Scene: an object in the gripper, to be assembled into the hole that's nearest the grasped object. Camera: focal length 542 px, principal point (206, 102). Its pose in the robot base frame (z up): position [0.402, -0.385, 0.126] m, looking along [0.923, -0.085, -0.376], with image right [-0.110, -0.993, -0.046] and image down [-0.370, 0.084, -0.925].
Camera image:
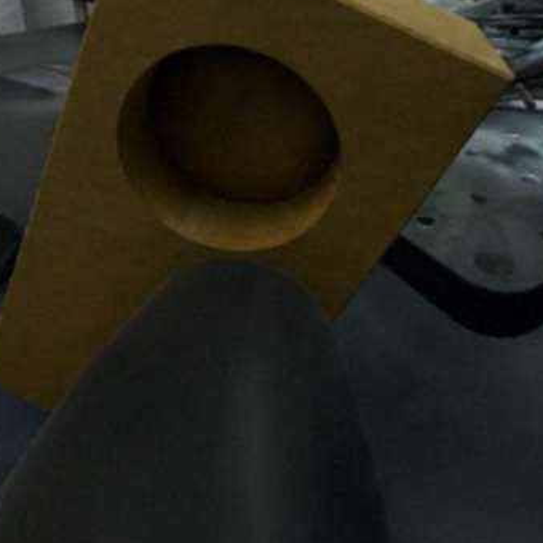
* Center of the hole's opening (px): (223, 155)
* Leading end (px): (242, 322)
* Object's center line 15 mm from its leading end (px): (221, 424)
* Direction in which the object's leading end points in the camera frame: [0.23, -0.43, 0.87]
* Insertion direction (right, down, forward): [0.26, -0.37, 0.89]
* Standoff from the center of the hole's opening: 15.1 mm
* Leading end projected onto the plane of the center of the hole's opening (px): (260, 254)
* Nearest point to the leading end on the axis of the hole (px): (196, 208)
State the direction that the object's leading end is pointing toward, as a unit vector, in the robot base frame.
[0.94, -0.34, 0.06]
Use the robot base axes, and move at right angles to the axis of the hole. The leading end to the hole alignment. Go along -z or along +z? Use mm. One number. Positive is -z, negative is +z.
-17.9
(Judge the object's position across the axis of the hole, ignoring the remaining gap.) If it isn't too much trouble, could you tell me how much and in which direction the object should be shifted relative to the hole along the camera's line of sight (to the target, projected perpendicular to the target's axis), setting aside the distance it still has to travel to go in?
15.3 mm toward the camera
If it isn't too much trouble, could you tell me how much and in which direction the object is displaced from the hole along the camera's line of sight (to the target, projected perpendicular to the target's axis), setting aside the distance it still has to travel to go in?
15.3 mm away from the camera
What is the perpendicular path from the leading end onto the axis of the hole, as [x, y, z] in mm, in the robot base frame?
[2.1, 5.4, 17.9]
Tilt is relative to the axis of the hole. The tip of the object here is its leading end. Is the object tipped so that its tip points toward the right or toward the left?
Its tip points toward the left.
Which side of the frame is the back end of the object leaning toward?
Right
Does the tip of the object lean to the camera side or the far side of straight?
It leans to the camera side, by 3°.
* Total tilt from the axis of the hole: 4 deg
